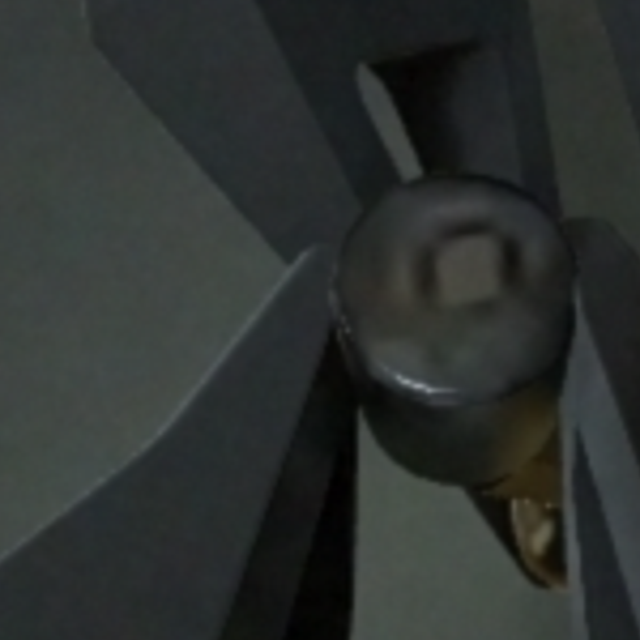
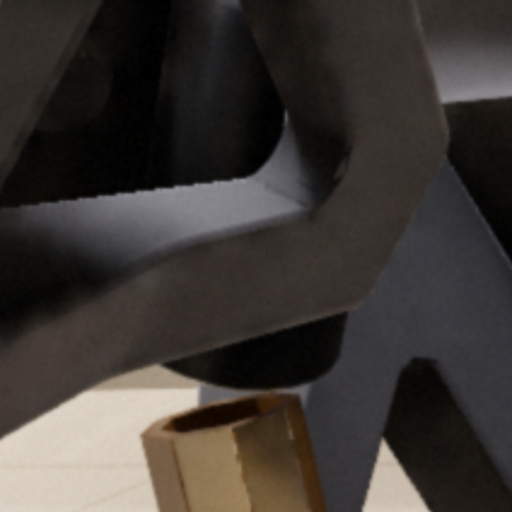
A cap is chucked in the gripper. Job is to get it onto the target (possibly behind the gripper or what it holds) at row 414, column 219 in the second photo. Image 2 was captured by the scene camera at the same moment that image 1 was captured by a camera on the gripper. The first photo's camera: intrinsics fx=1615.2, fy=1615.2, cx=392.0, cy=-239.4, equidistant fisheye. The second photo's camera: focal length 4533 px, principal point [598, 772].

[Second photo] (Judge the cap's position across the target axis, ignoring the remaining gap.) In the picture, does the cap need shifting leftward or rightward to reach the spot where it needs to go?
It needs shifting leftward.

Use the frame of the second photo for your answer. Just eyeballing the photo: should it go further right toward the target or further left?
It should go further left.

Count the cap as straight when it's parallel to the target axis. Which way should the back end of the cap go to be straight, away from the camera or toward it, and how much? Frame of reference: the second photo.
Away from the camera, 18 degrees.

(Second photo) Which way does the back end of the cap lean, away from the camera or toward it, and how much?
Toward the camera, 18 degrees.

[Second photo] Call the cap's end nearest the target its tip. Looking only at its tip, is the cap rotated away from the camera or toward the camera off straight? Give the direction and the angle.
Away from the camera, 18°

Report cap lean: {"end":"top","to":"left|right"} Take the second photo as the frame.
{"end":"top","to":"right"}

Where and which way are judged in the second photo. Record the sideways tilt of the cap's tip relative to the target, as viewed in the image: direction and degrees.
Left, 20°
